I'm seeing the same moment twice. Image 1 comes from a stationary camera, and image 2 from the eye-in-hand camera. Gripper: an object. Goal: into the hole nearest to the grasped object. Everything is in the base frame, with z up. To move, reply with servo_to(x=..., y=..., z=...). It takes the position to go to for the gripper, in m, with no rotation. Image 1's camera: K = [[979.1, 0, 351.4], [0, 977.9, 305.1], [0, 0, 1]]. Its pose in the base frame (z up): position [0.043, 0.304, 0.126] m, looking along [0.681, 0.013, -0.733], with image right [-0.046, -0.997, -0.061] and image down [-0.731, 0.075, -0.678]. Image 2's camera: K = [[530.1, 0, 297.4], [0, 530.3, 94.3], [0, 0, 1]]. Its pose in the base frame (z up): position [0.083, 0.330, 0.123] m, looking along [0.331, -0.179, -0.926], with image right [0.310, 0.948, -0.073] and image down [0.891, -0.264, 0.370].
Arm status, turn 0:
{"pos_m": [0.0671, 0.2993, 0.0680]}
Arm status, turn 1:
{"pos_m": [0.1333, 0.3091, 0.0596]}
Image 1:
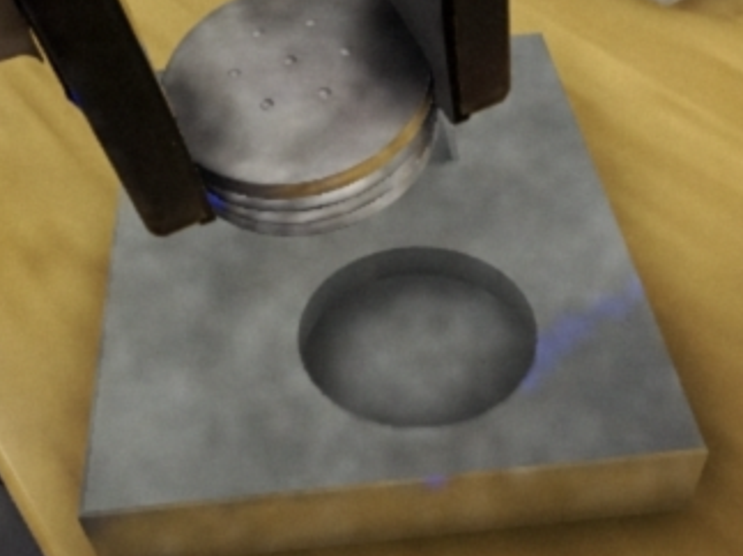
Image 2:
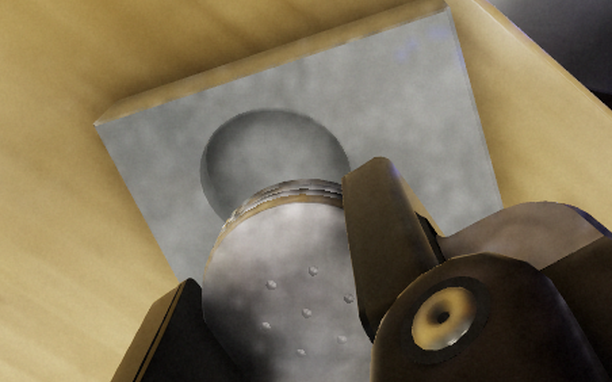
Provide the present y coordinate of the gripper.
0.3091
